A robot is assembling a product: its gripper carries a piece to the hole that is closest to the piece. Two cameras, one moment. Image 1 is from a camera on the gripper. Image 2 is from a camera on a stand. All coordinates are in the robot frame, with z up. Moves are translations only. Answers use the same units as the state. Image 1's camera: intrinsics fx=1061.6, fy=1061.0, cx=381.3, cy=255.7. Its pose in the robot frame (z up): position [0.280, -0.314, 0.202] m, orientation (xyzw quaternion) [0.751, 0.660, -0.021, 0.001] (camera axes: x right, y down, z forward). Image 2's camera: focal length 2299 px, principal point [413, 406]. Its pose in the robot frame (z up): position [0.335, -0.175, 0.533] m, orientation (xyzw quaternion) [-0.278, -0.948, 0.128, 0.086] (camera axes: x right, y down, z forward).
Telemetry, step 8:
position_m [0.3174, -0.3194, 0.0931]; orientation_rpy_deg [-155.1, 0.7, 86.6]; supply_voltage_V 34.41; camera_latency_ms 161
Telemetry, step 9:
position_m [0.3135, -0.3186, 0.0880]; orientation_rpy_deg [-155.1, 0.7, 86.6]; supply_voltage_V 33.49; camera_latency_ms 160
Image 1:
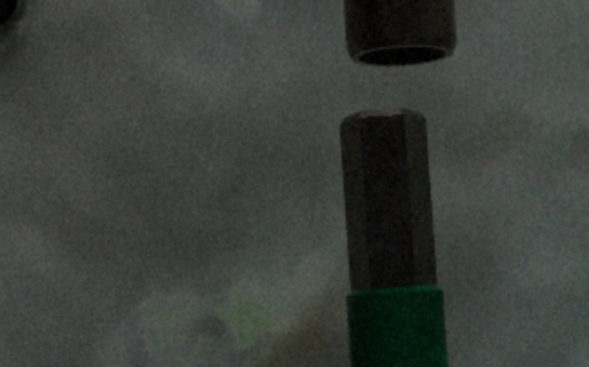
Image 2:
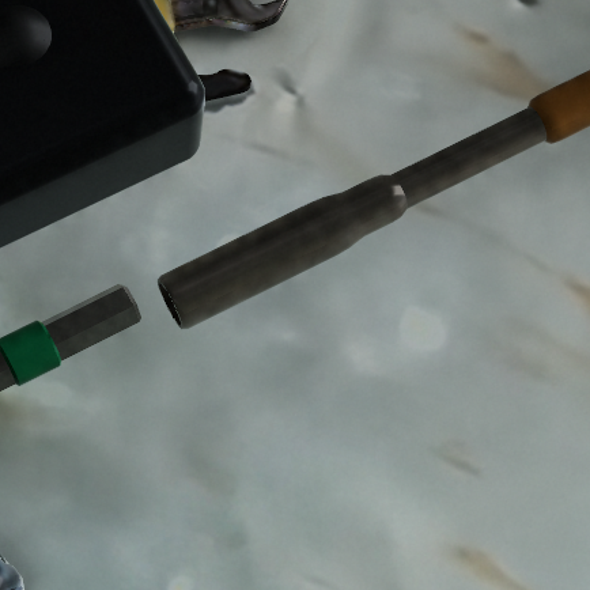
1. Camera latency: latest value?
160 ms
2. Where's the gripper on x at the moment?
0.3135 m
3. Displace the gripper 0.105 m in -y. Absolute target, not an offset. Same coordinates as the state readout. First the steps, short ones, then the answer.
Now at [0.3135, -0.3186, 0.0880]
Move by [0.0000, -0.1050, 0.0000]
x: 0.3135 + 0.0000 = 0.3135
y: -0.3186 - 0.1050 = -0.4236
z: 0.0880 + 0.0000 = 0.0880
Answer: [0.3135, -0.4236, 0.0880]
